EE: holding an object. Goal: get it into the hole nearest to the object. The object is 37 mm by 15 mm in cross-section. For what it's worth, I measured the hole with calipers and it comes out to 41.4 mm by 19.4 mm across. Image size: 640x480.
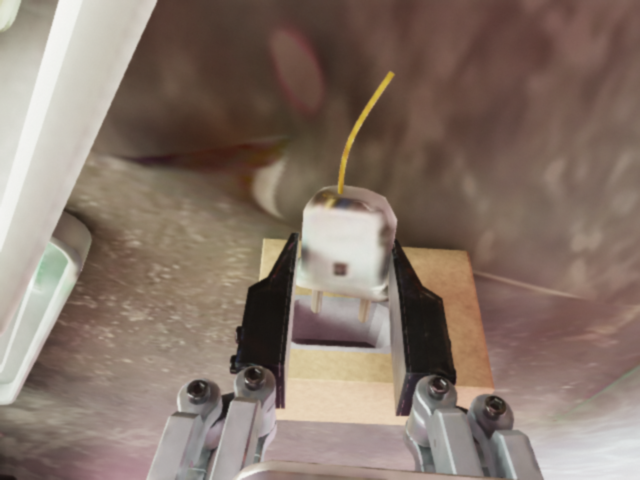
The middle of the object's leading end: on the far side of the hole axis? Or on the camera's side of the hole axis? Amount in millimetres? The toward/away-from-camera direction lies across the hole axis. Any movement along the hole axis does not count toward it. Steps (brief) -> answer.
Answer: Leading end at (339, 316), hole at (338, 323)
Gap along the axis ≈ 4.5 mm
Pushed straight in, it lands at (338, 322)
Its miss has a component of 0.5 px away from the camera
Scale that way ≈ 2.32 px/mm
Offset = 0.5 / 2.32 = 0.2 mm
=> 0.2 mm to the far side
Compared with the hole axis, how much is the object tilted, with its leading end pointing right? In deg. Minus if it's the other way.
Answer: +4
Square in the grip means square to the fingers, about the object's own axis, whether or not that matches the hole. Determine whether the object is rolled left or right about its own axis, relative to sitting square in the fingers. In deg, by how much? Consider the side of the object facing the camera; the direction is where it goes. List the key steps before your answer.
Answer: Across its leading end, its midline runs from (311, 310) to (367, 322)
Square in the fingers, that would run from (310, 314) to (367, 318)
So it's rolled about 11° left
=> 11° left
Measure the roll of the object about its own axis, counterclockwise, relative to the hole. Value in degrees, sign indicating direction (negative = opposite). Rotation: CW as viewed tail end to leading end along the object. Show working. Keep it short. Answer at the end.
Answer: Across its leading end, its midline runs from (311, 310) to (367, 322)
Matched to the hole, that would run from (310, 315) to (367, 317)
So it's rolled about 13° clockwise
=> -13
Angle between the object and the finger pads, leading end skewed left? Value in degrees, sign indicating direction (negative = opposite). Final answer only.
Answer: +1
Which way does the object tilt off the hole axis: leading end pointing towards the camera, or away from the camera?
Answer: towards
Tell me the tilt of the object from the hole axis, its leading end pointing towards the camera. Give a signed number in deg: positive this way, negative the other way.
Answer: +15
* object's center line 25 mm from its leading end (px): (345, 262)
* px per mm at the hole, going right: 2.7
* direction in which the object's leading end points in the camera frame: [-0.06, 0.81, 0.58]
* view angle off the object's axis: 47°
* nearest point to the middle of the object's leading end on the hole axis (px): (340, 317)
